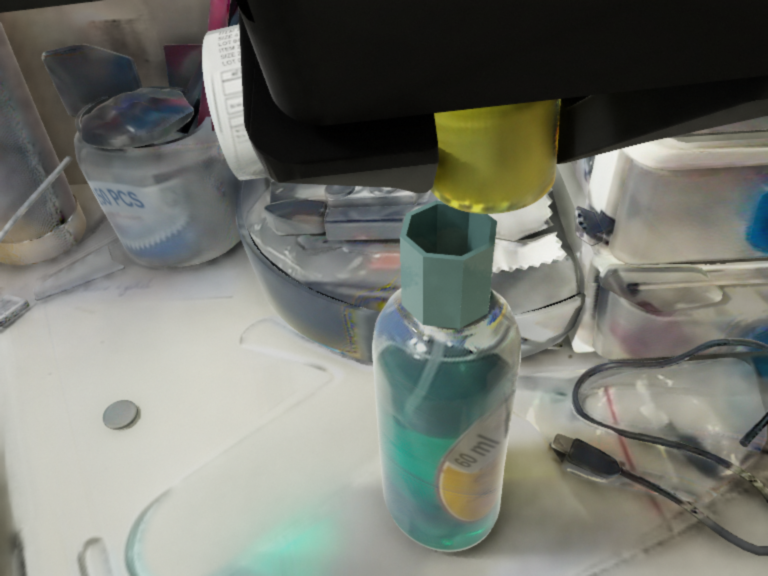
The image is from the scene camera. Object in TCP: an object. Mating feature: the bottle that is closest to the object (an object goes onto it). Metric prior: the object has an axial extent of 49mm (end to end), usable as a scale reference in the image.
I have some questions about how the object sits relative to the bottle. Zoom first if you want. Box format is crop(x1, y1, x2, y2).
crop(360, 70, 620, 330)
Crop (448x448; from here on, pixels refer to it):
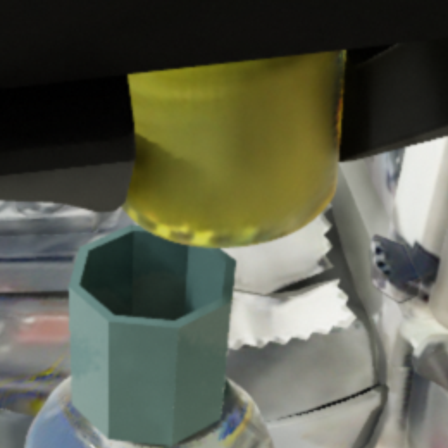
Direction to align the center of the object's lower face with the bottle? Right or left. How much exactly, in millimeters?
9 mm left
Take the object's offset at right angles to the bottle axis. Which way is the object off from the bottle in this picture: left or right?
right
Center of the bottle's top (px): (153, 273)
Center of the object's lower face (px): (223, 186)
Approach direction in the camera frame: [0.04, 0.74, 0.68]
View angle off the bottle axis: 52 degrees
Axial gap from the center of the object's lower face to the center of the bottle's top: 14 mm
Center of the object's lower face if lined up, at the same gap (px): (156, 188)
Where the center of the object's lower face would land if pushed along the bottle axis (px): (216, 272)
